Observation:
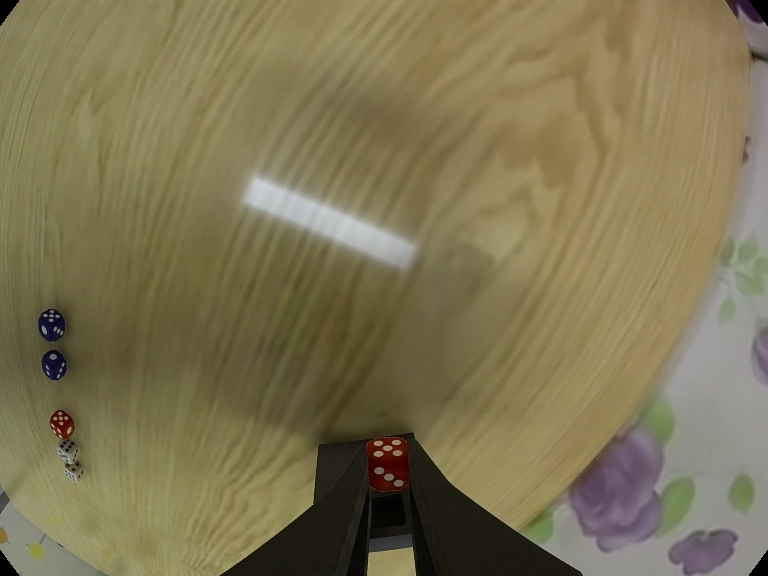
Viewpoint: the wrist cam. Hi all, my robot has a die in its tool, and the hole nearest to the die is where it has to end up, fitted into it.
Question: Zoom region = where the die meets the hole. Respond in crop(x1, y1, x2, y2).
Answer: crop(330, 420, 470, 560)
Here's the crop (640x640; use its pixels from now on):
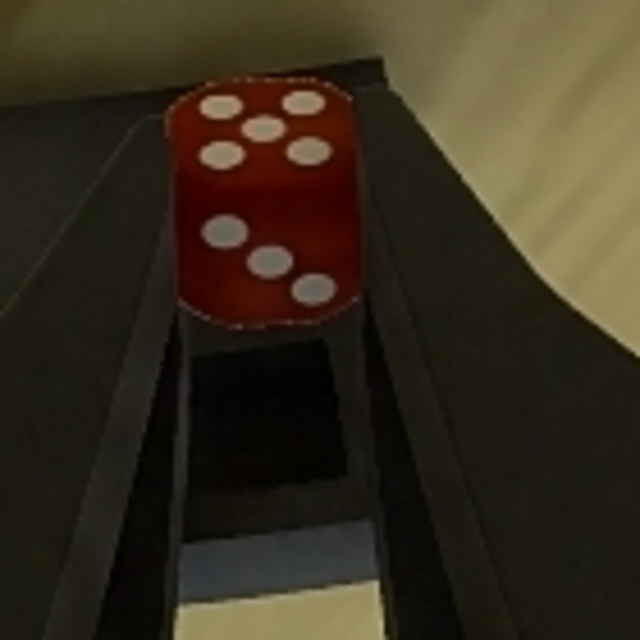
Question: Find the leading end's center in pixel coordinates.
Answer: (268, 268)
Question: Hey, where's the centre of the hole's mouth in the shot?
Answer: (249, 417)
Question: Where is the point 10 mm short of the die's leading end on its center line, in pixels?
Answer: (265, 169)
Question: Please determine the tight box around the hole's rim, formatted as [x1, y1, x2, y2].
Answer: [157, 337, 350, 500]
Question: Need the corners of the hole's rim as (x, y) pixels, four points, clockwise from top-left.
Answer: (157, 360), (326, 337), (350, 476), (166, 500)
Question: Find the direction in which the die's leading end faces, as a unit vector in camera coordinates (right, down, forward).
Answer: [0.03, 0.99, 0.14]
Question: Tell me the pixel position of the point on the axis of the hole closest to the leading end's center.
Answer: (221, 303)
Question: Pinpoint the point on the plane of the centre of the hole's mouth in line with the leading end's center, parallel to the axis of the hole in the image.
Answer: (291, 384)
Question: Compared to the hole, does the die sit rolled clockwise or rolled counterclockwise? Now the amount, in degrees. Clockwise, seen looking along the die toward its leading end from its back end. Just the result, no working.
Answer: Clockwise, 3°
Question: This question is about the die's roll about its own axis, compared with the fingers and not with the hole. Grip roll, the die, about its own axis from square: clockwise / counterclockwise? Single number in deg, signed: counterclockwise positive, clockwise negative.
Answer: 2
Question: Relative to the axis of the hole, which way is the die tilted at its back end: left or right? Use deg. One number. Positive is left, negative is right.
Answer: -7
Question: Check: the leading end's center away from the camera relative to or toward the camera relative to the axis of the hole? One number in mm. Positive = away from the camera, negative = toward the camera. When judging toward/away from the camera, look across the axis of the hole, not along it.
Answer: 2.5
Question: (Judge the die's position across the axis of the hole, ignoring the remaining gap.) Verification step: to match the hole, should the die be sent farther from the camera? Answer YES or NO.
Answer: NO
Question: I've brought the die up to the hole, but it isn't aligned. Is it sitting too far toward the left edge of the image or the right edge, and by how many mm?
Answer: The right edge, 4.0 mm
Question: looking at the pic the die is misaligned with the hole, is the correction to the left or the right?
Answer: to the left
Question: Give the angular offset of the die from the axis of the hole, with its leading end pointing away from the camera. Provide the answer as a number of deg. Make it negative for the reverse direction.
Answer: -10
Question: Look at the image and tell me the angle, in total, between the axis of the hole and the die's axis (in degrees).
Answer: 12°
